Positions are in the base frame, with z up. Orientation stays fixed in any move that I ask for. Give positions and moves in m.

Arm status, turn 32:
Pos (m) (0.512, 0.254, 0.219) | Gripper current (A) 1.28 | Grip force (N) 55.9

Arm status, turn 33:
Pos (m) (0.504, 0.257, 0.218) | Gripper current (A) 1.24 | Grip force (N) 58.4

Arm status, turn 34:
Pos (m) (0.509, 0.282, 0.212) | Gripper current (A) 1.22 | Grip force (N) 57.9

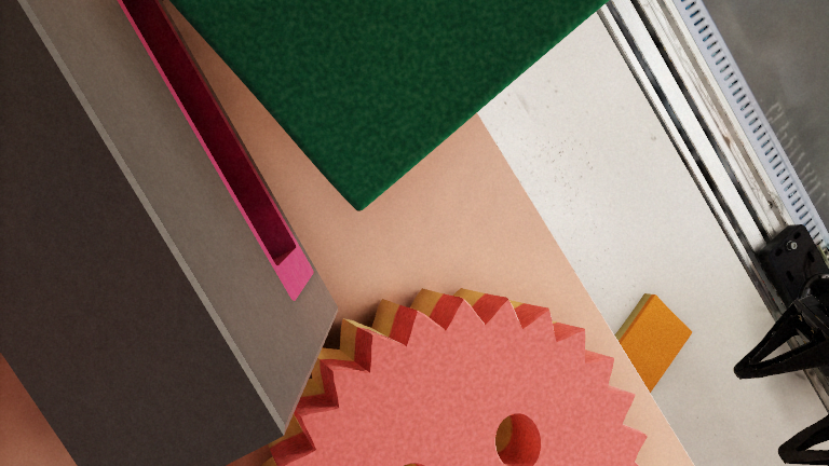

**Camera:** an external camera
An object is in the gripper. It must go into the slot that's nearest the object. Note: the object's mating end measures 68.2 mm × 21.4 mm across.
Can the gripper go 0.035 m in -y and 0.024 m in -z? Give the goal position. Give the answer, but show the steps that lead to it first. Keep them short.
Now at (0.509, 0.282, 0.212)
Move by (0.000, -0.035, -0.024)
x: 0.509 + 0.000 = 0.509
y: 0.282 - 0.035 = 0.247
z: 0.212 - 0.024 = 0.188
So: (0.509, 0.247, 0.188)
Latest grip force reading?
57.9 N
